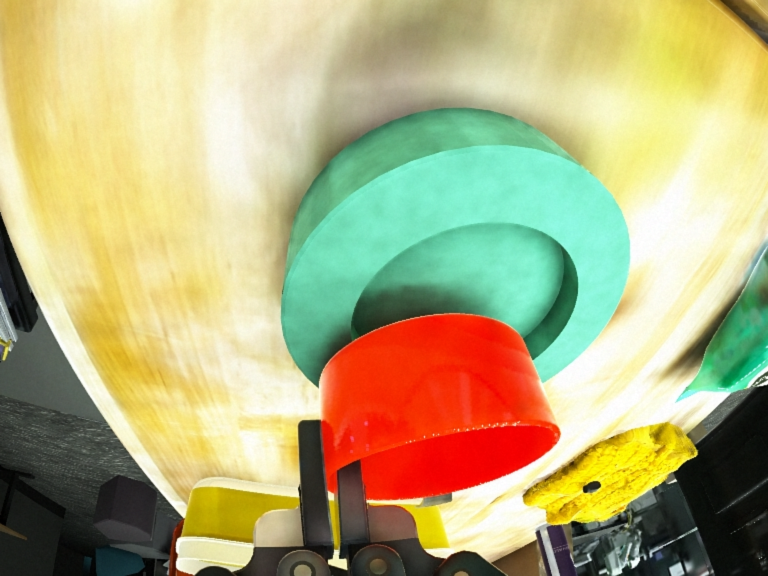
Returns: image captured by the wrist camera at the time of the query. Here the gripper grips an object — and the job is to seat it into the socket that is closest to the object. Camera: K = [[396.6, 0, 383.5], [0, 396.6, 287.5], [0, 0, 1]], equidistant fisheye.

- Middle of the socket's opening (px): [470, 324]
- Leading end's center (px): [424, 375]
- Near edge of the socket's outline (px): [450, 228]
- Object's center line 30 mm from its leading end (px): [441, 458]
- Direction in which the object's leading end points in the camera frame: [-0.13, -0.74, 0.66]
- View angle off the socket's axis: 50.0 deg
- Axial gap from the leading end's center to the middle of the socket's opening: 5.5 mm
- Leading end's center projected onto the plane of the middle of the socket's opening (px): [421, 363]
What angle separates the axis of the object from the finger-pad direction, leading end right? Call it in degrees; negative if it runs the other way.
-0.5
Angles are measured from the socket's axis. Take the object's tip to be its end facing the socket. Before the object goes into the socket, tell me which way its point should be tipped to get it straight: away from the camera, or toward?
Away
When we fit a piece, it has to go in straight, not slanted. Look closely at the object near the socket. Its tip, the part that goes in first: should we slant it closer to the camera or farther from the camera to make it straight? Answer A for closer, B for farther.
B
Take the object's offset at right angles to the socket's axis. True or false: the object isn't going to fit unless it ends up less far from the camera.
True
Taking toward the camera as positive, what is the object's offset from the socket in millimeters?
-12.8 mm
